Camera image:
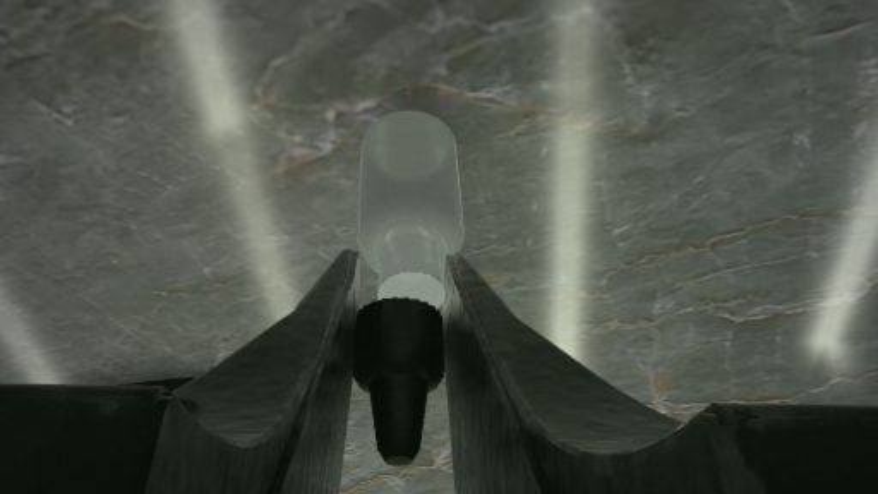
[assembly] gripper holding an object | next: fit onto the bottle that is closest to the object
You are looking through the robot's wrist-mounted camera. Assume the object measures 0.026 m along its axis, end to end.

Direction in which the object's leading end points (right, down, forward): [-0.03, -0.83, 0.56]
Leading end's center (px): [398, 318]
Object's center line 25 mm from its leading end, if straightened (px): [398, 441]
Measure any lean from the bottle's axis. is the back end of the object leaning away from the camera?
yes
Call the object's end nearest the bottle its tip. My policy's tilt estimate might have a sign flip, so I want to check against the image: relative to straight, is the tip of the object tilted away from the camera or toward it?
The tip is tilted toward the camera.
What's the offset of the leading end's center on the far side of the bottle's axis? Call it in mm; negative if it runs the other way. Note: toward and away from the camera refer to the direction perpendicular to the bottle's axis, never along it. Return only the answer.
3
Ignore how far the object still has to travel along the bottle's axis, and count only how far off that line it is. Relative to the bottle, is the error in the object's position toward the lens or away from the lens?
Away from the lens
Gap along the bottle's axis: 3 mm
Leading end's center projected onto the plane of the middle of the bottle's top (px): [398, 307]
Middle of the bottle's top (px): [411, 295]
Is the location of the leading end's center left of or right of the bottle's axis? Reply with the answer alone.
Left
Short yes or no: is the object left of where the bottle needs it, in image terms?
Yes
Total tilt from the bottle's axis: 12.9 degrees
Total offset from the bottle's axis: 4 mm
